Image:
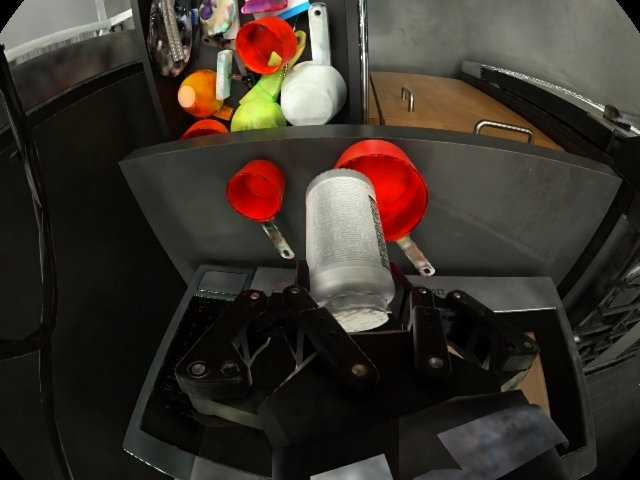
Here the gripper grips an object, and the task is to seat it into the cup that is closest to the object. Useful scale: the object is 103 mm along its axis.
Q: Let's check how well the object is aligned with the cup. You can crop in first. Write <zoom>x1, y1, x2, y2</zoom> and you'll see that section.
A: <zoom>160, 10, 520, 370</zoom>
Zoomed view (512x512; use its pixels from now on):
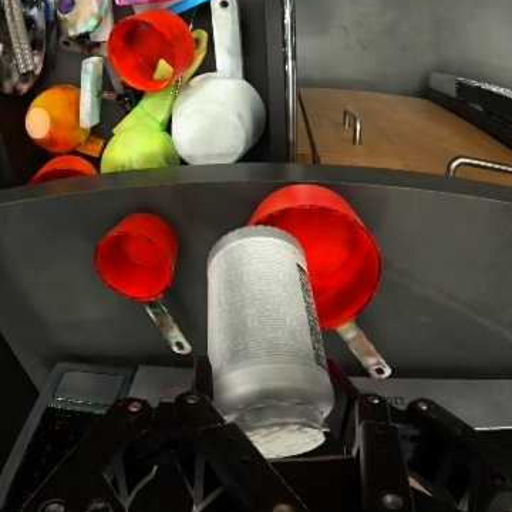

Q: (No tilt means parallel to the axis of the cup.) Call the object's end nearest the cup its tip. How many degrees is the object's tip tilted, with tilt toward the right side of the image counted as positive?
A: -8°

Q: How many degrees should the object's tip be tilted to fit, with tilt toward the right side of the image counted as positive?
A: 8°

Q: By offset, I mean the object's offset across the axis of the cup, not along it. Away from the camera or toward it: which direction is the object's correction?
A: Away from the camera.

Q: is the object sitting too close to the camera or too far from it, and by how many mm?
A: too close to the camera, 20 mm

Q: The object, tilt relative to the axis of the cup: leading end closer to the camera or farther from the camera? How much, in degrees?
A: Closer, 11°
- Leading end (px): (256, 259)
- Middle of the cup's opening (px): (306, 276)
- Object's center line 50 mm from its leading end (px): (263, 335)
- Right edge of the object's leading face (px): (301, 256)
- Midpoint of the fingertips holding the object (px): (262, 372)
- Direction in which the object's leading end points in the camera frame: [-0.03, -0.81, 0.59]
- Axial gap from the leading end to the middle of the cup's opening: 13 mm
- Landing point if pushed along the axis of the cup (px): (257, 246)
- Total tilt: 13°
